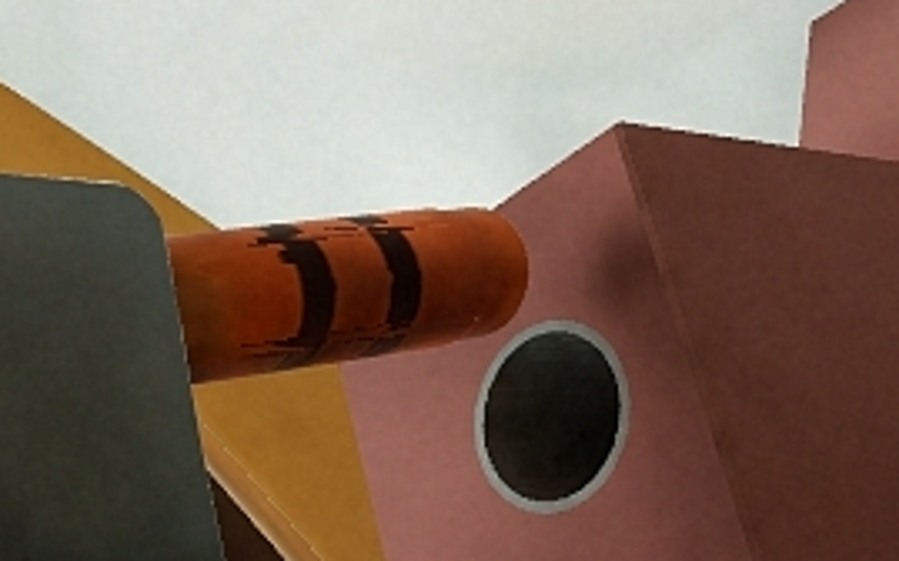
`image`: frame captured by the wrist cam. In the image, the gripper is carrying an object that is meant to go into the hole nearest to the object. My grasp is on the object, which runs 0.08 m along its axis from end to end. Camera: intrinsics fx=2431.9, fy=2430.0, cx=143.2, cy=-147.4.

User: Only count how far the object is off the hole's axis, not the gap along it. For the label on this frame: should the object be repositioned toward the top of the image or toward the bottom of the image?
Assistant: Bottom
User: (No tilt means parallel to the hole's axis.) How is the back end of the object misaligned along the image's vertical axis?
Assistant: Tilted down
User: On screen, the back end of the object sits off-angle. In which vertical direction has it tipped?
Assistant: Down
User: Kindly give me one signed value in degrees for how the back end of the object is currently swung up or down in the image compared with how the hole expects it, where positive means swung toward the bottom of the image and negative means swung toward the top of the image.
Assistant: +9°
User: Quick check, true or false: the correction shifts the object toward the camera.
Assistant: False
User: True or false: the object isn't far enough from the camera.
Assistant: True
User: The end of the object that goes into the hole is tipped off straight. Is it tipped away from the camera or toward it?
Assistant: away
